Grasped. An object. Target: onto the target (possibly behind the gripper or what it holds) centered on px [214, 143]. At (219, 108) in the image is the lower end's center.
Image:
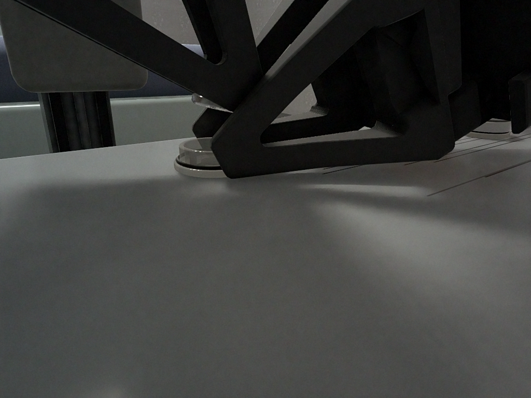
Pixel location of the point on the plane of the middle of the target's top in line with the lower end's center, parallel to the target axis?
(220, 143)
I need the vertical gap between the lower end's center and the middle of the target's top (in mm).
13 mm
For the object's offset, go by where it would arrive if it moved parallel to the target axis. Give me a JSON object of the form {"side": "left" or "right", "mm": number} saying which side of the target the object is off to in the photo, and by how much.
{"side": "right", "mm": 2}
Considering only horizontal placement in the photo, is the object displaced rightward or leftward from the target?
It's displaced rightward.
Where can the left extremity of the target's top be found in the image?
(178, 143)
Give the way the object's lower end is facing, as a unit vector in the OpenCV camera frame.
[-0.21, 0.94, 0.28]
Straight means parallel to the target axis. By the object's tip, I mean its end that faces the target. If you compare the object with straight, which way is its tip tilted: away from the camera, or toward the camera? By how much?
Toward the camera, 3 degrees
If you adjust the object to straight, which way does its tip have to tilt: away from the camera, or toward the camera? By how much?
Away from the camera, 3 degrees
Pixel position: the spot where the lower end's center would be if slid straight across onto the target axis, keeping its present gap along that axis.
(213, 108)
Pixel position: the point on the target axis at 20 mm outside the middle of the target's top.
(212, 86)
